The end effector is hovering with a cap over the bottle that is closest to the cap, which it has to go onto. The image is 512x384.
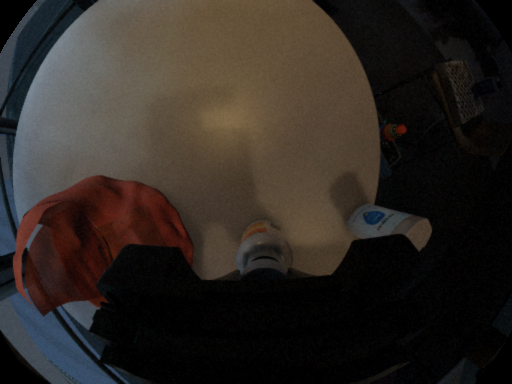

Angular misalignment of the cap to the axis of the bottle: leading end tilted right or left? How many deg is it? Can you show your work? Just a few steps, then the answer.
Leading end at (264, 277)
10 mm back along its center line: (264, 284)
If it were straight, that would be at (264, 283)
The difference has a component of 0.1 px left
At about 1.26 px/mm, that's 0.1 / 1.26 = 0.1 mm
Its tail end leans asin(0.1 / 10) = 1° that way, so its leading end points right
Answer: 1° right
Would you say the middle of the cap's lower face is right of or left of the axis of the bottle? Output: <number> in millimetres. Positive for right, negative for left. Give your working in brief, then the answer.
Leading end at (264, 277), bottle at (264, 272)
Gap along the axis ≈ 5.8 mm
Pushed straight on, it lands at (264, 274)
Its miss has a component of 0.4 px left
Scale that way ≈ 1.16 px/mm
Offset = 0.4 / 1.16 = 0.3 mm
Answer: -0.3
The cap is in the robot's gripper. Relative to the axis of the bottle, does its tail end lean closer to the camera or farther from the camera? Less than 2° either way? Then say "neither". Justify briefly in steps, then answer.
If it were straight, the cap would be seen about 28° from end-on
It's seen about 35° from end-on
Its tail end leans 35 - 28 = 7° farther from the camera, so its leading end points closer to the camera
Answer: Farther
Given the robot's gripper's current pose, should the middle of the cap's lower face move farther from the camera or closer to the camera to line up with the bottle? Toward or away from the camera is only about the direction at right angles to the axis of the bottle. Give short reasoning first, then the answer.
Leading end at (264, 277), bottle at (264, 272)
Gap along the axis ≈ 5.8 mm
Pushed straight on, it lands at (264, 274)
Its miss has a component of 2.5 px farther from the camera
Scale that way ≈ 1.01 px/mm
Offset = 2.5 / 1.01 = 2.5 mm
Answer: Closer
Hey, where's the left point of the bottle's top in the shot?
(246, 272)
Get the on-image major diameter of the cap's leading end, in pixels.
45
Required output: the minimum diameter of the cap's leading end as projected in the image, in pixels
36
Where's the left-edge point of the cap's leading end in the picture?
(241, 278)
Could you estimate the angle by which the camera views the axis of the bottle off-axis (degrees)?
27
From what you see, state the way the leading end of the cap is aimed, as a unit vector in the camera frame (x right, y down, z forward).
[0.03, -0.19, 0.98]
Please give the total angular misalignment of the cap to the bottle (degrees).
7
